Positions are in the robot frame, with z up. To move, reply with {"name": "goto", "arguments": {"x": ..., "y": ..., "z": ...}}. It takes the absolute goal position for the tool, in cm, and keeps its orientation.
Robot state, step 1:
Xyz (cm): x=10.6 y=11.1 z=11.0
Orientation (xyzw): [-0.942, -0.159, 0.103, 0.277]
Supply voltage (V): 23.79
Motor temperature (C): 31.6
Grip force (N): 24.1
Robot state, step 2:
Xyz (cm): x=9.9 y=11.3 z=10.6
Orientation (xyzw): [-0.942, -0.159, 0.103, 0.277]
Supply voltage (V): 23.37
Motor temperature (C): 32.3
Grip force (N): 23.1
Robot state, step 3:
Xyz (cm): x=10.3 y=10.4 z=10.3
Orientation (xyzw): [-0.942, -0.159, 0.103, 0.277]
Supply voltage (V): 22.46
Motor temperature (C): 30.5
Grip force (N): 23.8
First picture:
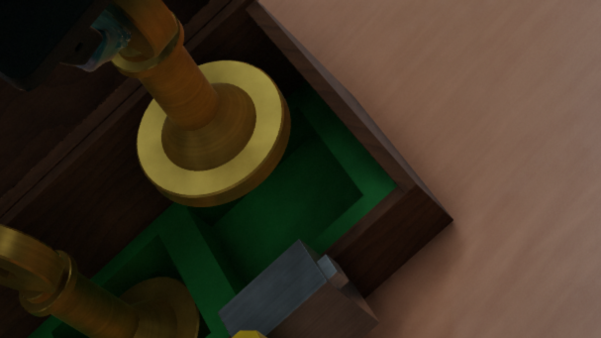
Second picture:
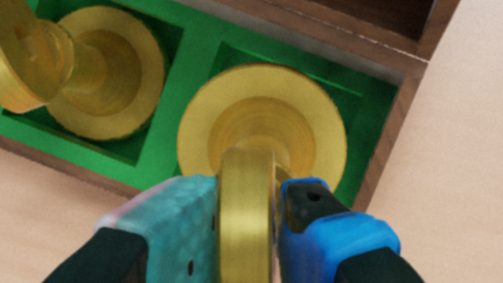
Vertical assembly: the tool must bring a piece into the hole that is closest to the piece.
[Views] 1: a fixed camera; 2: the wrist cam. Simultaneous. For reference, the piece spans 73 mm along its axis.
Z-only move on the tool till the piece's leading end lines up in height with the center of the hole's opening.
{"name": "goto", "arguments": {"x": 10.3, "y": 10.4, "z": 7.3}}
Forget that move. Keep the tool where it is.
{"name": "goto", "arguments": {"x": 10.3, "y": 10.4, "z": 10.3}}
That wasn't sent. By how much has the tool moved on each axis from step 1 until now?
x=-0.3 y=-0.7 z=-0.7
